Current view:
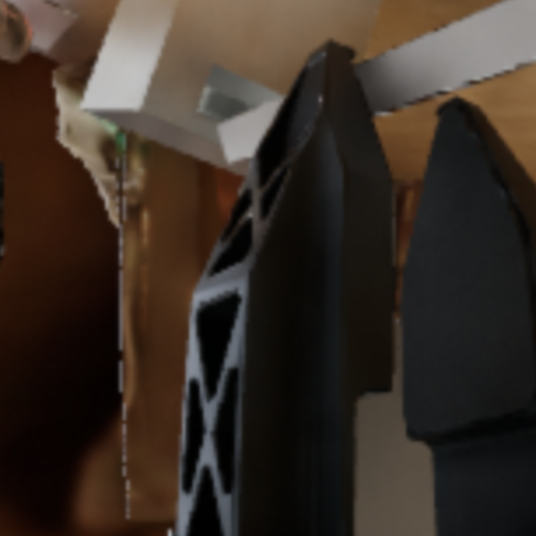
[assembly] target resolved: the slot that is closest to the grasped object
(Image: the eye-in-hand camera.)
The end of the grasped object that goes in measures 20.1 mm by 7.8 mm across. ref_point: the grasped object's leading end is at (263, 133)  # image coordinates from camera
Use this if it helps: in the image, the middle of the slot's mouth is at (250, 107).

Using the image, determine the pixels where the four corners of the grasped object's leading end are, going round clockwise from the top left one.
(215, 125), (298, 103), (309, 139), (226, 164)
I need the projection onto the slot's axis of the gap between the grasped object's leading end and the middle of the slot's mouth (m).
0.0018 m
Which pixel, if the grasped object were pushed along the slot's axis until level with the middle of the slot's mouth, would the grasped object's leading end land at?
(259, 132)
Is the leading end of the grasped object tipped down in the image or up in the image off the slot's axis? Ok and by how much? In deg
down, 11.2 degrees
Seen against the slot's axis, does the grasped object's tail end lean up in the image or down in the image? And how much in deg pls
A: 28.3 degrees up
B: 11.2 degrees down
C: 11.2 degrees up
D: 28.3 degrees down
C
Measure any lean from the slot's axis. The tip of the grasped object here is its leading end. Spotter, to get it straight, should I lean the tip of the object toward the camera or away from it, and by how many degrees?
Toward the camera, 2.9°
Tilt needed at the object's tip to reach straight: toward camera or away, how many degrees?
Toward, 2.9°
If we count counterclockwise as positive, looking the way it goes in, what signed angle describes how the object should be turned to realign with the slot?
-33.4°
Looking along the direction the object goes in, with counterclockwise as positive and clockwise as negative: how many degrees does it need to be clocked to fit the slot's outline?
-33.4°
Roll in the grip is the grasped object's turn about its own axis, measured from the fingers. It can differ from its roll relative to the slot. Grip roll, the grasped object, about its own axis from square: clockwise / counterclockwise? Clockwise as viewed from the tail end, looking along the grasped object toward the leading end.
counterclockwise
